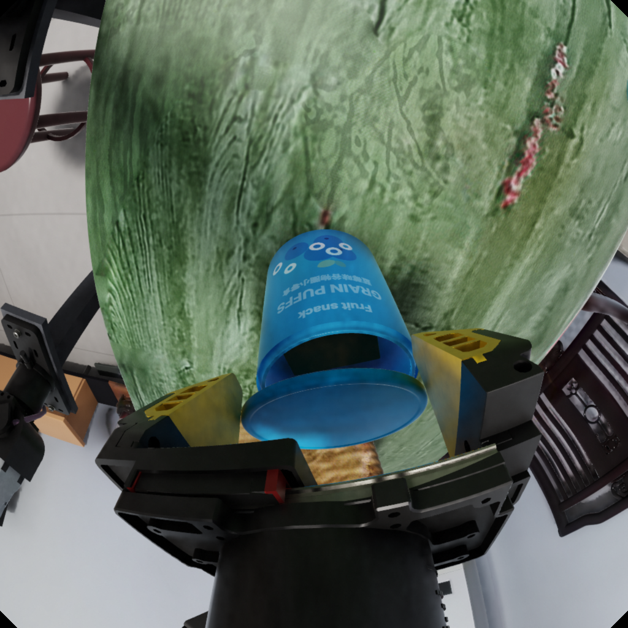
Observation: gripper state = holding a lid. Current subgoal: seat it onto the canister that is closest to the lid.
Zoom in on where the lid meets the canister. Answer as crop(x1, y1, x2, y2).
crop(230, 230, 510, 510)
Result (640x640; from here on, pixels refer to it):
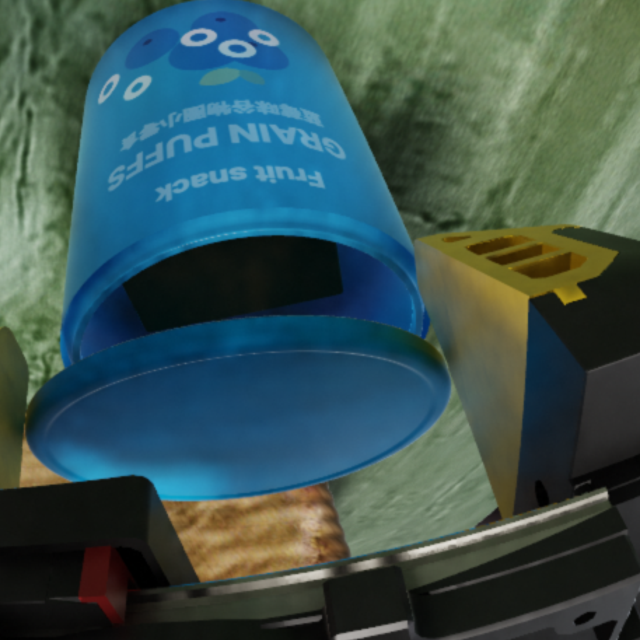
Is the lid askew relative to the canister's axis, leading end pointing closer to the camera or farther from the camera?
Closer
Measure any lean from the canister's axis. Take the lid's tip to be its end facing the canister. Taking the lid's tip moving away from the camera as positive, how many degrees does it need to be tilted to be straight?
9°
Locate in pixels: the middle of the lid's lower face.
[239, 423]
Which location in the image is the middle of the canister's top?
[251, 360]
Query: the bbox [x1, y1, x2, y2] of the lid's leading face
[27, 313, 446, 485]
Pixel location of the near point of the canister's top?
[235, 231]
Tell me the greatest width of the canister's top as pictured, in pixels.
354 px
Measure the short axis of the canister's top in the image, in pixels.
214 px
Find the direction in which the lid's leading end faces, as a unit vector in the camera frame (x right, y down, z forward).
[-0.07, -0.75, 0.66]
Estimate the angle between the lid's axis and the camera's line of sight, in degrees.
68°
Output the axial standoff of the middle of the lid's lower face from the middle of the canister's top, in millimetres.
17 mm
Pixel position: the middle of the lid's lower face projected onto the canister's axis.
[260, 416]
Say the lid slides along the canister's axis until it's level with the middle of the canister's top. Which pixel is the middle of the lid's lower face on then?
[232, 367]
